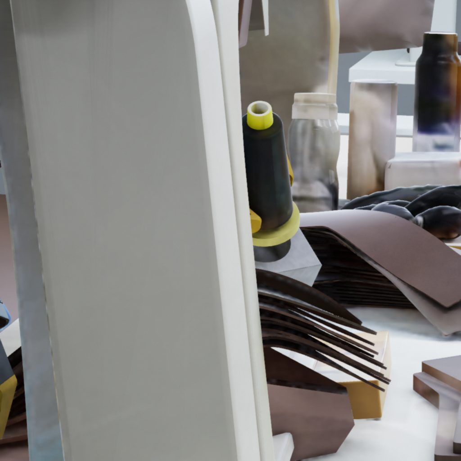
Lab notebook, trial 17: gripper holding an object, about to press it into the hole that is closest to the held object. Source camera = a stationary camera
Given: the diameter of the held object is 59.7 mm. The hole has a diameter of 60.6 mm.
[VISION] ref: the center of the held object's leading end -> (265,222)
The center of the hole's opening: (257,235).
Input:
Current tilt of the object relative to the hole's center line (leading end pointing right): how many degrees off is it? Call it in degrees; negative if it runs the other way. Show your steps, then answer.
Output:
Leading end at (265,222)
50 mm back along its center line: (263,179)
If it were straight, that would be at (282,183)
The difference has a component of 19.0 px left
At about 1.18 px/mm, that's 19.0 / 1.18 = 16.1 mm
Its tail end leans asin(16.1 / 50) = 19° that way, so its leading end points right
=> 19
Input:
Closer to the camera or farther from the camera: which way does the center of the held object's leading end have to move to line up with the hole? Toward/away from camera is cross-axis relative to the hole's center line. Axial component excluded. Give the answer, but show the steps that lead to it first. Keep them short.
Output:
Leading end at (265,222), hole at (257,235)
Gap along the axis ≈ 16.2 mm
Pushed straight in, it lands at (259,235)
Its miss has a component of 1.8 px farther from the camera
Scale that way ≈ 0.8 px/mm
Offset = 1.8 / 0.8 = 2.2 mm
=> closer
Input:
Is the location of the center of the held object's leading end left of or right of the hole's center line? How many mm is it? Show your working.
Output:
Leading end at (265,222), hole at (257,235)
Gap along the axis ≈ 16.2 mm
Pushed straight in, it lands at (259,235)
Its miss has a component of 1.8 px right
Scale that way ≈ 1.15 px/mm
Offset = 1.8 / 1.15 = 1.6 mm
=> right, 1.6 mm
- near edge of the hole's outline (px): (247,258)
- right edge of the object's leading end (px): (298,228)
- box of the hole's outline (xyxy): [224, 210, 290, 262]
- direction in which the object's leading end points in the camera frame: [0.05, 0.73, 0.69]
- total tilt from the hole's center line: 19°
